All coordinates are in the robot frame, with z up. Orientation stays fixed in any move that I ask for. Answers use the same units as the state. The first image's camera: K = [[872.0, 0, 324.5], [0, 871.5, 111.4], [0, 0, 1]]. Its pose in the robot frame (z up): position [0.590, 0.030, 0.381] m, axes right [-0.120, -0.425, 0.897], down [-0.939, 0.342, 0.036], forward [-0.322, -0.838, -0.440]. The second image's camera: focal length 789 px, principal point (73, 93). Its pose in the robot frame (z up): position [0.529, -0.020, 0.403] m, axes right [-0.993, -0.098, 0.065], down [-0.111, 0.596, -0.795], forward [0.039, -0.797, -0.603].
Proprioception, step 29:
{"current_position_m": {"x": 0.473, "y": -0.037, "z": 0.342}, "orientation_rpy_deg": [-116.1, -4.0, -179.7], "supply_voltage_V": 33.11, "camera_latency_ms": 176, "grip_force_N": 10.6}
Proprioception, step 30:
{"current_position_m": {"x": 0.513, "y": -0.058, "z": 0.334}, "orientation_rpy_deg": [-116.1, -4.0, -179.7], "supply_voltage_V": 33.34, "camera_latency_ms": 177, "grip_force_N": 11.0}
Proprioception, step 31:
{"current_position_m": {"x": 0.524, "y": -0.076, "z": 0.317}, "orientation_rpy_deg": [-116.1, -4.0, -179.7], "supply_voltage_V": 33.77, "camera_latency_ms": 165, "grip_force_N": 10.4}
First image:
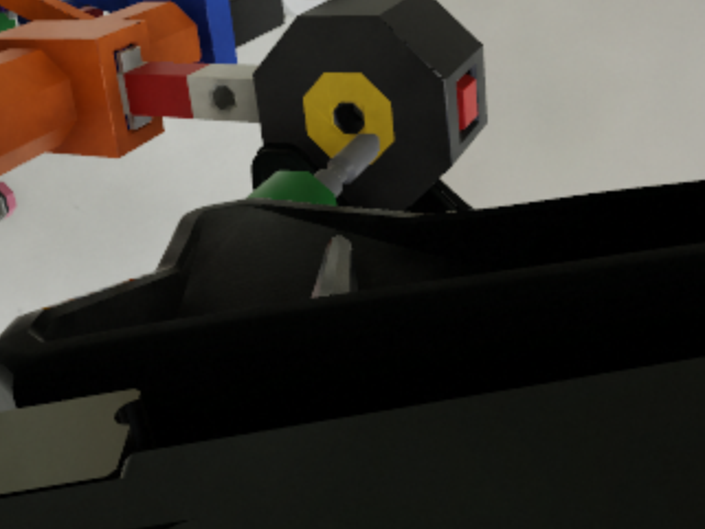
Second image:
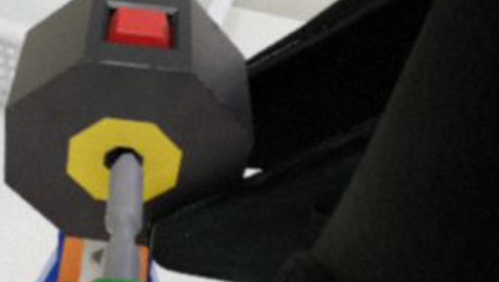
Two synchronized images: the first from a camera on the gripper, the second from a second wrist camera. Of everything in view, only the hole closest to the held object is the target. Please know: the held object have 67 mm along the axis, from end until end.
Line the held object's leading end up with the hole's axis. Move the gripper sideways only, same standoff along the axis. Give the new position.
{"x": 0.524, "y": -0.076, "z": 0.306}
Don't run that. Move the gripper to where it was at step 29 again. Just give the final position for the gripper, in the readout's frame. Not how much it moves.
{"x": 0.473, "y": -0.037, "z": 0.342}
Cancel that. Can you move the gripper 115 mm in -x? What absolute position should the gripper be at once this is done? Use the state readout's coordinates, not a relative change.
{"x": 0.409, "y": -0.076, "z": 0.317}
